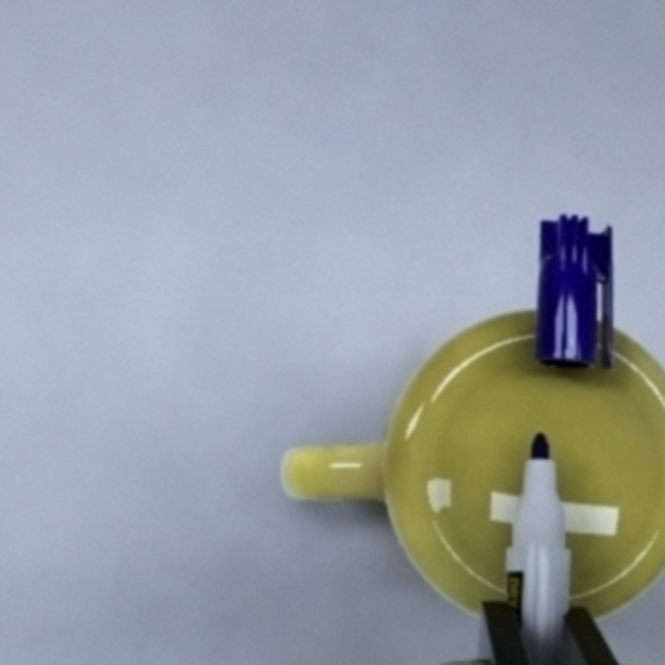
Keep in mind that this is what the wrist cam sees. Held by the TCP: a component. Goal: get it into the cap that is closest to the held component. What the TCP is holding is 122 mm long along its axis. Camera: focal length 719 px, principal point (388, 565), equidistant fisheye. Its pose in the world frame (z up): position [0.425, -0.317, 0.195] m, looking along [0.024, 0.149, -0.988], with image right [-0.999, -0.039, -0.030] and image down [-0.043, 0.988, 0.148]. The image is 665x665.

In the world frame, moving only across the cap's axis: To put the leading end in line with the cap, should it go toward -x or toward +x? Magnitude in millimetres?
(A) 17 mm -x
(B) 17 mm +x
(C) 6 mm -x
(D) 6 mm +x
C
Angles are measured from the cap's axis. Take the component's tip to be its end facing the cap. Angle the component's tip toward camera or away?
toward
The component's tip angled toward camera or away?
away
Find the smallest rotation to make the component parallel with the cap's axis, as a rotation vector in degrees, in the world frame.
[-13, 0, -1]
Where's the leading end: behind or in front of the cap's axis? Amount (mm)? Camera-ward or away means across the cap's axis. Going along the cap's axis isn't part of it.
Hard to tell from this view: probably between 19 mm in front and 4 mm in front. I'd look again from closer, or from another side.
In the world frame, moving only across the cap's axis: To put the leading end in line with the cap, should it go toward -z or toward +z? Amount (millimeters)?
6 mm -z
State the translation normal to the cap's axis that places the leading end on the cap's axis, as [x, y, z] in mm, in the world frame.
[-6.3, 0.1, -5.8]
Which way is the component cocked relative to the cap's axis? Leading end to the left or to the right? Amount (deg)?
3° left
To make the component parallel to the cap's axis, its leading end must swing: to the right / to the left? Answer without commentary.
right
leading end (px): (540, 432)
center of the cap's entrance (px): (564, 363)
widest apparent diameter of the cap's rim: 52 px
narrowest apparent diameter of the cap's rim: 7 px
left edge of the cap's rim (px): (538, 361)
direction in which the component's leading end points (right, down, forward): [0.04, -1.00, 0.06]
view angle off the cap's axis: 82°
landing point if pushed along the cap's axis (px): (544, 358)
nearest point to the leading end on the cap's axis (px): (560, 434)
